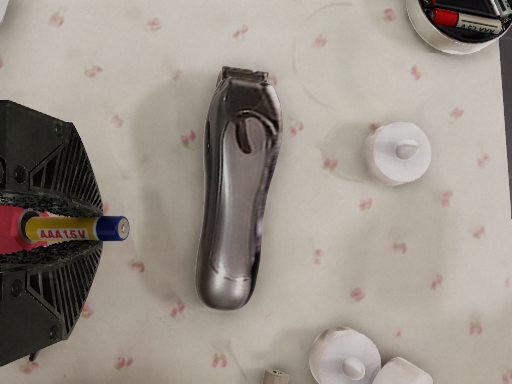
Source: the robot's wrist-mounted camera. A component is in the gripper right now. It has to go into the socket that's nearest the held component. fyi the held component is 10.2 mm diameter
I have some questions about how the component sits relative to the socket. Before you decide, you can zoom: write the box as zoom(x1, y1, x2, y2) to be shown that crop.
zoom(0, 180, 140, 320)
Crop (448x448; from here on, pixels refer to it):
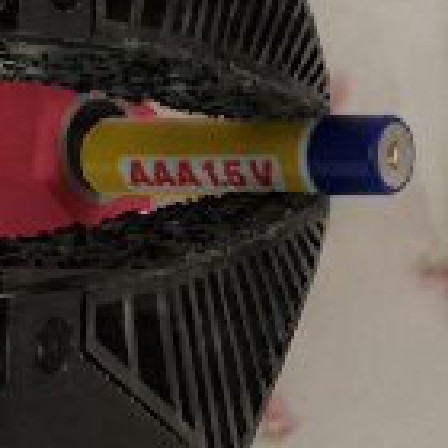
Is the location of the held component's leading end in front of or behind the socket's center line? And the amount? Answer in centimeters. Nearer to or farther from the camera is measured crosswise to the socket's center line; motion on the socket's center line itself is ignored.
0.39 cm in front
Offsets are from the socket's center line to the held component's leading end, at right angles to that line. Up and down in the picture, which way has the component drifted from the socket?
Down
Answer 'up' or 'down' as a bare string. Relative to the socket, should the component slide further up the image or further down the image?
up
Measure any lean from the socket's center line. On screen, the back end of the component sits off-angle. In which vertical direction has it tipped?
Down
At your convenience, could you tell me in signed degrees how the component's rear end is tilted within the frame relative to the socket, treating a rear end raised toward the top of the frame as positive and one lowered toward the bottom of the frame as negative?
-3°
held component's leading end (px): [105, 156]
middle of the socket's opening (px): [101, 145]
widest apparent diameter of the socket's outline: 94 px
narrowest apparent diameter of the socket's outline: 68 px
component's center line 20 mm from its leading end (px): [234, 155]
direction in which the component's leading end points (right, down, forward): [-0.96, 0.03, 0.29]
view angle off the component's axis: 49°
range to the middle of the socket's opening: 23.3 cm
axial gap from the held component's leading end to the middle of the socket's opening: 0.39 cm
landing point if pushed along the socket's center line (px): [81, 158]
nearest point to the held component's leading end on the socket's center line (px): [125, 143]
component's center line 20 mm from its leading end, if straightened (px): [234, 146]
